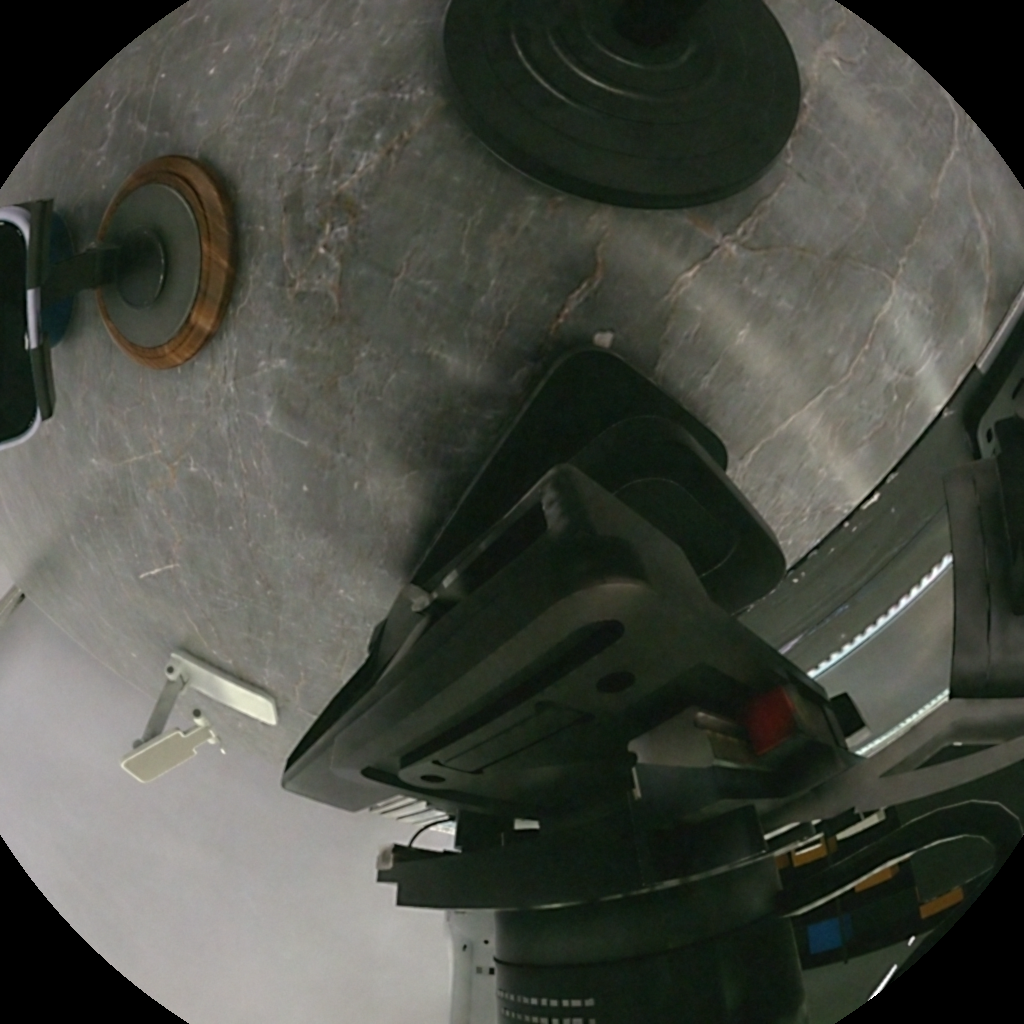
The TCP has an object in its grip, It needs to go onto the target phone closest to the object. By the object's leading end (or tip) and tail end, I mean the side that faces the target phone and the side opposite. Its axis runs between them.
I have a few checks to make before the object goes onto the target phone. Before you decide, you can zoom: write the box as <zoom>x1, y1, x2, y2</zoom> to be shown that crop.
<zoom>340, 220, 900, 780</zoom>
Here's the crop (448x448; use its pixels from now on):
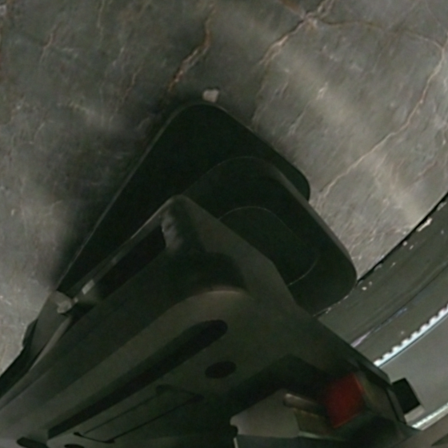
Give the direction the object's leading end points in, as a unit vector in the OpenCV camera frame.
[0.09, -0.68, 0.72]
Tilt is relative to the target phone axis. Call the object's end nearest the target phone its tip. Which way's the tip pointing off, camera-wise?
Toward the camera.
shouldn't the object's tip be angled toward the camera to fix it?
no
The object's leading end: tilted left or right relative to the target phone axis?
right
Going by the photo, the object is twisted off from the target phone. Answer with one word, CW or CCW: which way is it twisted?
CW
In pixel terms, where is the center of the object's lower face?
(163, 309)
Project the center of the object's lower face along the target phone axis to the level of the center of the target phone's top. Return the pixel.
(163, 266)
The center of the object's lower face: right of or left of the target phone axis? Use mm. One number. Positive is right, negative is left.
-0.4
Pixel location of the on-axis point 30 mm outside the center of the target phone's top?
(164, 310)
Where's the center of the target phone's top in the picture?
(164, 265)
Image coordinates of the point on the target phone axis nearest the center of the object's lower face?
(164, 308)
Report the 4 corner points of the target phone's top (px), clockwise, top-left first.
(195, 95), (320, 194), (144, 358), (42, 315)
